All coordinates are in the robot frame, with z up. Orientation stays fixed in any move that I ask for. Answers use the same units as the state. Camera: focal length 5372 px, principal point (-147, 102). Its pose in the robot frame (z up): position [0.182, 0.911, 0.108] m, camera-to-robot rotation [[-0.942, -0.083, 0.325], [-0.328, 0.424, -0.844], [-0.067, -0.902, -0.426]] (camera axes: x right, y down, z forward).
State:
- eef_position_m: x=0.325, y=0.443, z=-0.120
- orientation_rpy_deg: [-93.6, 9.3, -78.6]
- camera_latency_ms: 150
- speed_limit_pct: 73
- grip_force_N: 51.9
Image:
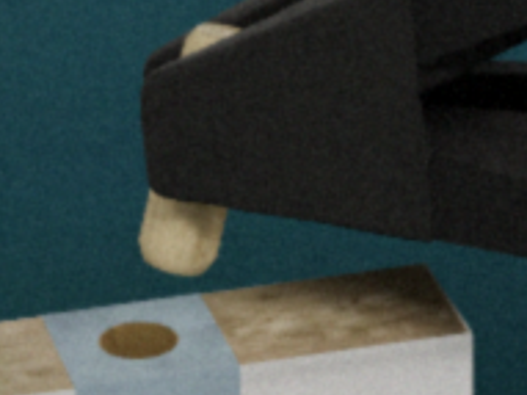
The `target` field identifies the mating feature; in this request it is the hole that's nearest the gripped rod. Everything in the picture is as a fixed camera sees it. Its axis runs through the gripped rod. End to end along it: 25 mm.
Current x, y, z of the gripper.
x=0.325, y=0.443, z=-0.120
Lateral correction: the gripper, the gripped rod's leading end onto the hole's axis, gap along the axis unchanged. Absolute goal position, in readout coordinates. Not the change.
x=0.327, y=0.451, z=-0.120
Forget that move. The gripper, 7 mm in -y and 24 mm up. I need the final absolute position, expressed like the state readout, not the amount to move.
x=0.325, y=0.436, z=-0.096
